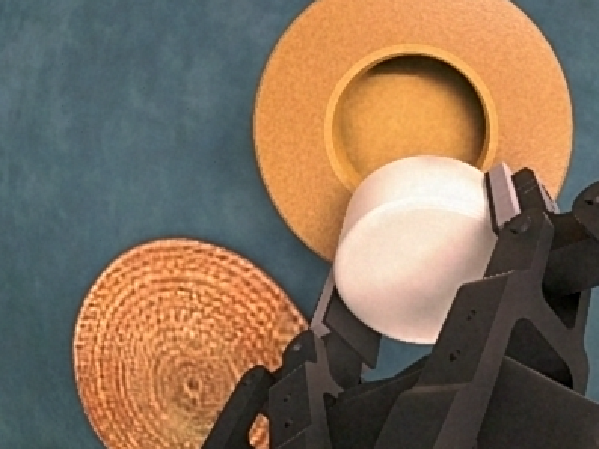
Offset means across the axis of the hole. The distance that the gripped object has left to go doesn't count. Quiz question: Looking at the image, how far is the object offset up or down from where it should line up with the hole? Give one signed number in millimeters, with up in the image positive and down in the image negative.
-30.7 mm
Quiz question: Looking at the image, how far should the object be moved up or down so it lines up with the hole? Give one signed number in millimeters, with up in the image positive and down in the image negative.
+30.7 mm
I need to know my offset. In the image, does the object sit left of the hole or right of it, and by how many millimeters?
Right of it, 6.0 mm
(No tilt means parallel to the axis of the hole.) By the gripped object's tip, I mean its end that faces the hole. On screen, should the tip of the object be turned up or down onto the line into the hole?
down
